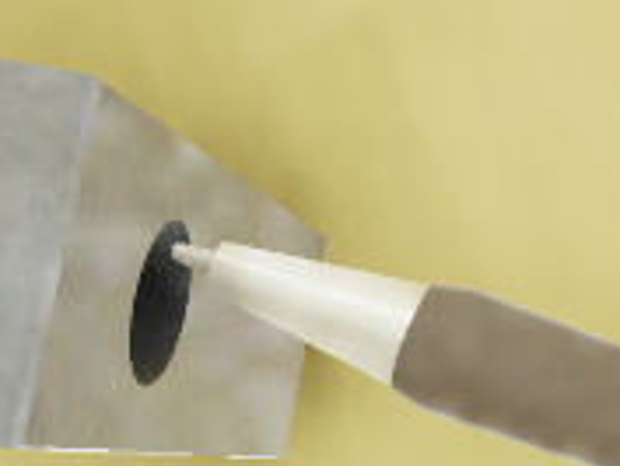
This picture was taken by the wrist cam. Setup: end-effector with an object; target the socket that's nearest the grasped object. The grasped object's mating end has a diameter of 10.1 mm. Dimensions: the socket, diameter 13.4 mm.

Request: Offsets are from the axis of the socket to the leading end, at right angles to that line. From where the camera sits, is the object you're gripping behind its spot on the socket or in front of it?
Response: In front

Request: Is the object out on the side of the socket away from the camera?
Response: No

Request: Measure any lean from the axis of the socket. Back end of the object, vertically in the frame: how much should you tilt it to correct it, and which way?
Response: 10°, up

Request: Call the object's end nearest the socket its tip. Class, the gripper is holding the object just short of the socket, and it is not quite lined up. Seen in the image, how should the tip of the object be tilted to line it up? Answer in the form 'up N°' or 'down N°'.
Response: down 10°

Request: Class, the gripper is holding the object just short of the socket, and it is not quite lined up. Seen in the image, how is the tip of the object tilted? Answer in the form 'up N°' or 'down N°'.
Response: up 10°

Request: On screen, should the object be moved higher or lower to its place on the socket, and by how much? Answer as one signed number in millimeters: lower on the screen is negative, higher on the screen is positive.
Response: -4.1 mm

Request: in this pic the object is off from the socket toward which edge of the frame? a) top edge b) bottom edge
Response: a

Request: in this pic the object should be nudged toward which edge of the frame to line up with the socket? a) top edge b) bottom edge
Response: b
